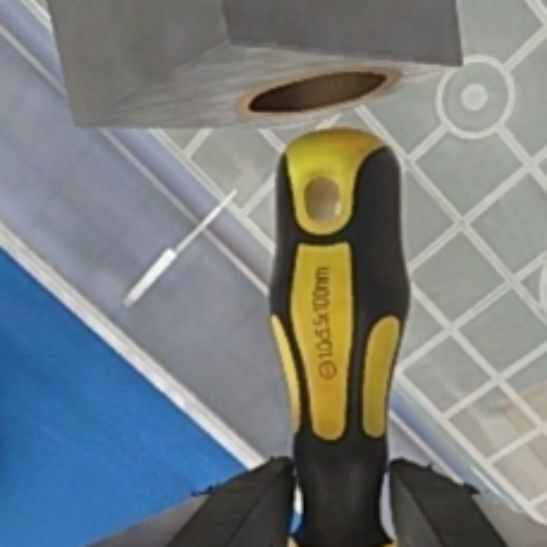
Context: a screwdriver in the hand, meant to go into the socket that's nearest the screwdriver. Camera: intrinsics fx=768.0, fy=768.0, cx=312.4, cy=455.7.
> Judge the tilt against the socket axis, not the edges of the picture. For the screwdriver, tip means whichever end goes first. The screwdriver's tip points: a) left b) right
b
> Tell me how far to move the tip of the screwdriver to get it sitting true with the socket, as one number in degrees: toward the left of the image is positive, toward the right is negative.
9.1°
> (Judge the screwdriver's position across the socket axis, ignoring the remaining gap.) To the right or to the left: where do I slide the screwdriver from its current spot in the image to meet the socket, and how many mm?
To the left, 3.0 mm
